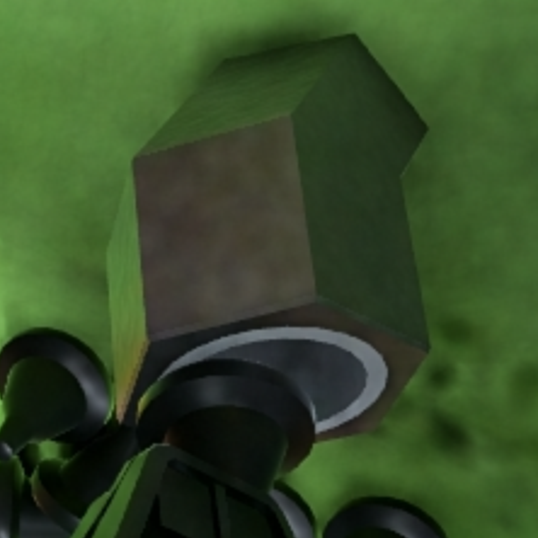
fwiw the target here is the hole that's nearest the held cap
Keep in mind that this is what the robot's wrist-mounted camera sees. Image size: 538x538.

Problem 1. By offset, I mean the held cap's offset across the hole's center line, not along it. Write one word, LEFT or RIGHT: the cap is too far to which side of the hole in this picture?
LEFT
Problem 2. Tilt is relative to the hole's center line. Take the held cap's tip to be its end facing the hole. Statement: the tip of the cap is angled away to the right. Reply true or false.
true
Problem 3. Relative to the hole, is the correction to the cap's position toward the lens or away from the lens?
Away from the lens
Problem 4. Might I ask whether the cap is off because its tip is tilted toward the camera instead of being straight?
No
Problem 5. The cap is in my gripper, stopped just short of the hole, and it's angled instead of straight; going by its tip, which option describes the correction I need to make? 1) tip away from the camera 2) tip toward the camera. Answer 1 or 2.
2
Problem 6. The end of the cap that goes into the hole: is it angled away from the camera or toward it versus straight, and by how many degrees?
Away from the camera, 11.9°
